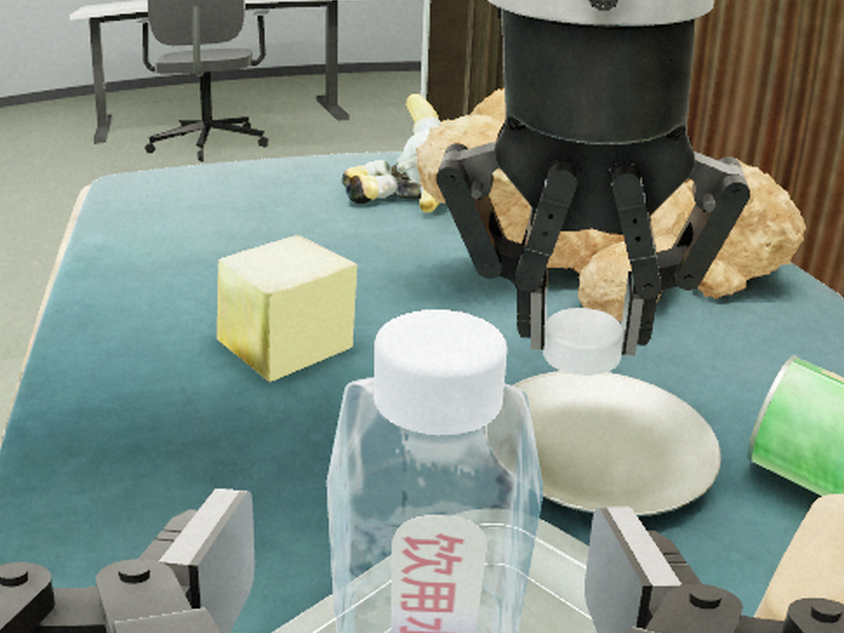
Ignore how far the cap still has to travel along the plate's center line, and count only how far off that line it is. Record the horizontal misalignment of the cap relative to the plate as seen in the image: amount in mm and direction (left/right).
19.7 mm left
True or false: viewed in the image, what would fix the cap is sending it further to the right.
True
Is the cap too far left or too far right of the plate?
left
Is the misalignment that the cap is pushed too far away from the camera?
No
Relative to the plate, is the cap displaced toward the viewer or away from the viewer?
Toward the viewer
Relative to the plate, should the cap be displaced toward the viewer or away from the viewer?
Away from the viewer
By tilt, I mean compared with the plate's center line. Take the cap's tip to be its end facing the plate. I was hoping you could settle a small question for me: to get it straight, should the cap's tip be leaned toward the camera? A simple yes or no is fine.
Yes
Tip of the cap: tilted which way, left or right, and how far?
3° to the right
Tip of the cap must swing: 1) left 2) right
1
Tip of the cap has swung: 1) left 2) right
2
